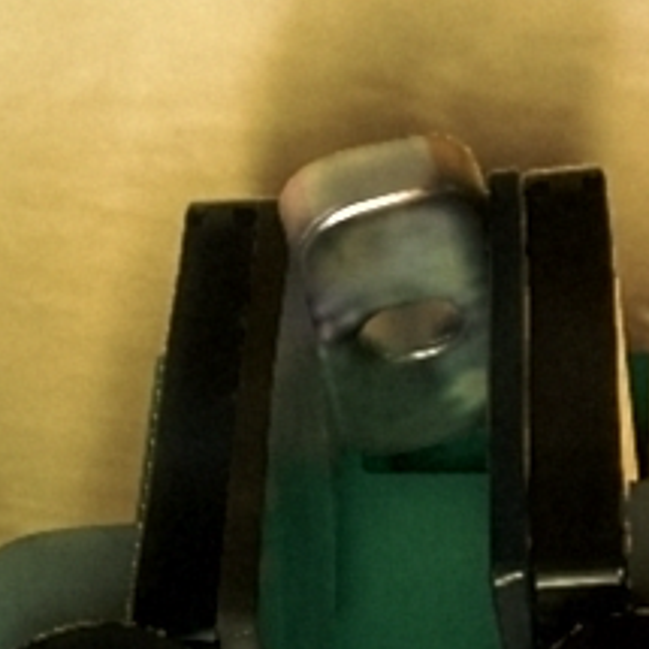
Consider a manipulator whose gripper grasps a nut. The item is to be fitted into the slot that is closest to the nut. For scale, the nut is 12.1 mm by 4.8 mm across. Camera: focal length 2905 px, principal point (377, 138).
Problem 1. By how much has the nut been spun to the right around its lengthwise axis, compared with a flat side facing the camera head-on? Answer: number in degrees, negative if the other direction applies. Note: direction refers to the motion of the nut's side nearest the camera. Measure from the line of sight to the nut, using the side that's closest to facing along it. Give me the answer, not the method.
4.1

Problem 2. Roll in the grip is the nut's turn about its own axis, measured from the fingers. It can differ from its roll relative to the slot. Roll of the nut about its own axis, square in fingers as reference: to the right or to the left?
Right

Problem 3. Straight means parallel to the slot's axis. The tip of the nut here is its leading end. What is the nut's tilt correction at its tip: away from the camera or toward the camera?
The tip needs 4.4° away from the camera.

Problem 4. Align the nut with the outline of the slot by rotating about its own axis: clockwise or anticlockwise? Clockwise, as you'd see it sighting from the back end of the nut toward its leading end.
Clockwise

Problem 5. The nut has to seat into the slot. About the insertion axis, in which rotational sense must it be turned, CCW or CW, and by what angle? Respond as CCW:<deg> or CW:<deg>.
CW:17.9

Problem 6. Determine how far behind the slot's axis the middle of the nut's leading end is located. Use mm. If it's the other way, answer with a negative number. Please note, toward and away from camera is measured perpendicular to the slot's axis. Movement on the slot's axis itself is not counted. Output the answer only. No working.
-0.2

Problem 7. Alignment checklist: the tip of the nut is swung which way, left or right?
left

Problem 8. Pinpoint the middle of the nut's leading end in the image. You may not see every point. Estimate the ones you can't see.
(425, 418)

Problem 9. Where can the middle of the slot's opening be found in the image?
(464, 432)

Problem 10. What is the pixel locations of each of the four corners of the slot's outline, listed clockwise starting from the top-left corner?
(366, 392), (568, 391), (564, 474), (359, 474)

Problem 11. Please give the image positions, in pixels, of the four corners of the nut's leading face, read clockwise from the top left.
(340, 408), (493, 368), (511, 428), (356, 468)

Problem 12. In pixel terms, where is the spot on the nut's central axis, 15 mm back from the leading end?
(397, 280)

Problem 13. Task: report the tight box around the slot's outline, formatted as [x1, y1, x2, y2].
[359, 391, 568, 474]

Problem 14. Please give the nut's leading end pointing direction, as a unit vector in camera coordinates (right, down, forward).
[0.12, 0.63, 0.77]

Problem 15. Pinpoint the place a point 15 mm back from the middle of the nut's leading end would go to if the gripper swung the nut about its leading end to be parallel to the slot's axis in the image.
(393, 297)

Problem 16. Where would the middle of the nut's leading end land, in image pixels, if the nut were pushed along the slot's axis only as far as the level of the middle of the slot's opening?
(432, 444)
